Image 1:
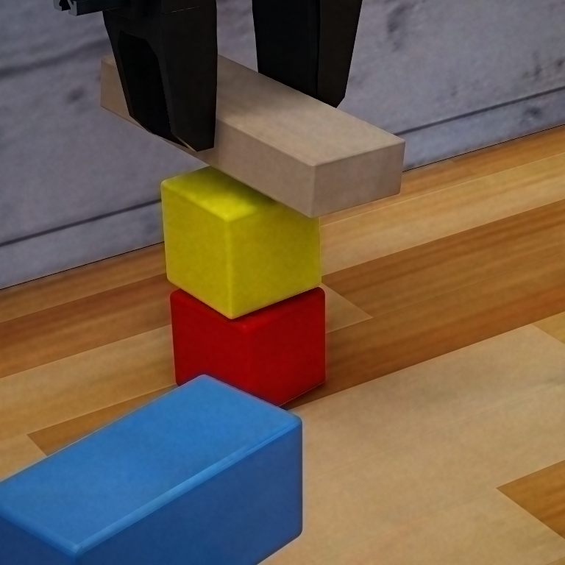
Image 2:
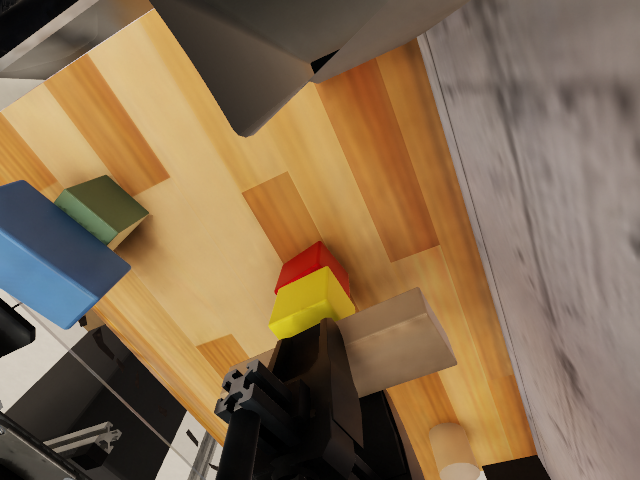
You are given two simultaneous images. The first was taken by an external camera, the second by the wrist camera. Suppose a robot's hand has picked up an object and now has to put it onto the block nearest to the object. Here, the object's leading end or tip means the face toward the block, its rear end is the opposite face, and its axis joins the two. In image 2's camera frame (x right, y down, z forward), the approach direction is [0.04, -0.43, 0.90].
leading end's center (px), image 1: (242, 148)
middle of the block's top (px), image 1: (239, 182)
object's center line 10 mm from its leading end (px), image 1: (243, 112)
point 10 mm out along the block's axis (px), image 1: (237, 145)
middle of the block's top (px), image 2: (313, 337)
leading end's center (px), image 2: (332, 351)
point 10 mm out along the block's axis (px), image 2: (311, 355)
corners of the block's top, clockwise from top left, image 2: (265, 327), (325, 299), (359, 347), (302, 370)
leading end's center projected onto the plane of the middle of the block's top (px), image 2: (332, 341)
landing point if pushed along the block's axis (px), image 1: (243, 168)
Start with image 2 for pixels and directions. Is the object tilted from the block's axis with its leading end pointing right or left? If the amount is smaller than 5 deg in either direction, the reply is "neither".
neither
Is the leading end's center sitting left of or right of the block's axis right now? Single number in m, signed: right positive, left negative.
0.0085
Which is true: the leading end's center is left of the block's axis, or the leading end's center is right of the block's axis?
right
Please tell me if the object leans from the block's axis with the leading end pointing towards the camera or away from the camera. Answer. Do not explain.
towards
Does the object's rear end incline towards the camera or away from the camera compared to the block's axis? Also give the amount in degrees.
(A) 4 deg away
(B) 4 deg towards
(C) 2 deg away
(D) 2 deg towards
A
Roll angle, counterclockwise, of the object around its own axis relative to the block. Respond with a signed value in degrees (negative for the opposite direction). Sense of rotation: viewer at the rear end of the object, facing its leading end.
1
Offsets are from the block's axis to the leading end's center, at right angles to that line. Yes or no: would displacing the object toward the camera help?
Yes
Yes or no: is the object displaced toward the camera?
No
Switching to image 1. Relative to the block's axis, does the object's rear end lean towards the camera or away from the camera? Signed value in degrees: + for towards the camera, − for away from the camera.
-1
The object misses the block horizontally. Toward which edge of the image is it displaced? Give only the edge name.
right
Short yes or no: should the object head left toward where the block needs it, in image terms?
Yes
